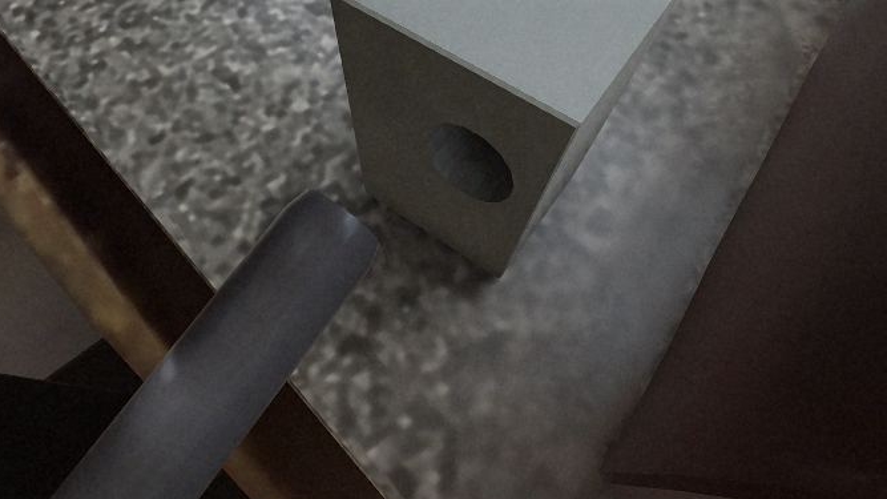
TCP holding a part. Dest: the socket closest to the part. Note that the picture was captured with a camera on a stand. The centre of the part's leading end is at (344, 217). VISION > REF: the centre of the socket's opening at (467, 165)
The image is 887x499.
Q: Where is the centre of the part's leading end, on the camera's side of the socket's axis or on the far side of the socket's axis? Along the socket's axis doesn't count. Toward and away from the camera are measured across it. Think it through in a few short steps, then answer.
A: Leading end at (344, 217), socket at (467, 165)
Gap along the axis ≈ 21.5 mm
Pushed straight in, it lands at (424, 123)
Its miss has a component of 2.8 px towards the camera
Scale that way ≈ 3.15 px/mm
Offset = 2.8 / 3.15 = 0.9 mm
=> camera's side
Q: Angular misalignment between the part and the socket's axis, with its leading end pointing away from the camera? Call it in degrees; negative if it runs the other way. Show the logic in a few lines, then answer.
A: If it were straight, the part would be seen about 74° from end-on
It's seen about 81° from end-on
Its back end leans 81 - 74 = 7° away from the camera, so its leading end points towards the camera
=> -7
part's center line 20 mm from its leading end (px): (264, 321)
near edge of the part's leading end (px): (347, 209)
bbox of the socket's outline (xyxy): [425, 122, 512, 202]
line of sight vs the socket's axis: 60°
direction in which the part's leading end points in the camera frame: [0.59, -0.80, 0.12]
